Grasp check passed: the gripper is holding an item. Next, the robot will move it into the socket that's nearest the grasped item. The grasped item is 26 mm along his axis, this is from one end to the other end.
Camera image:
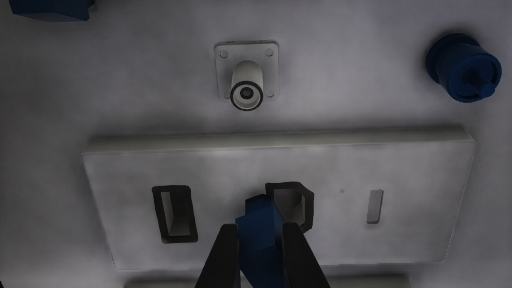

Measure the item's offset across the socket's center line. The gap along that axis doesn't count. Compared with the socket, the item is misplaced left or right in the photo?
Left
